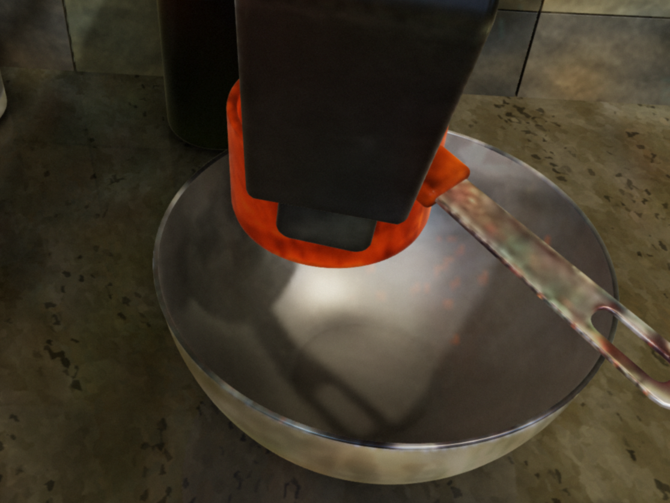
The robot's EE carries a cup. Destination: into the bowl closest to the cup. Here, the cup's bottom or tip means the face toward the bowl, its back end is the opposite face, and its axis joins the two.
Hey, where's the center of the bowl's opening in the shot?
(383, 247)

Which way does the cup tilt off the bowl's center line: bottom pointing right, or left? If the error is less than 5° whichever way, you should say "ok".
ok

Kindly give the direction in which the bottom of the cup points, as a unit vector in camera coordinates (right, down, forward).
[-0.02, 0.73, 0.68]

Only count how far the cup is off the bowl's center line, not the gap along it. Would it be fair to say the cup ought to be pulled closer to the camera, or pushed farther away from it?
pulled

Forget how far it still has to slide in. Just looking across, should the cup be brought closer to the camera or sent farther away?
closer

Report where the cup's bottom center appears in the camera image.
(329, 206)

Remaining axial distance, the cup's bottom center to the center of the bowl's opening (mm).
9 mm

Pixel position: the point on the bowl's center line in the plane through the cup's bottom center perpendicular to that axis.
(386, 223)
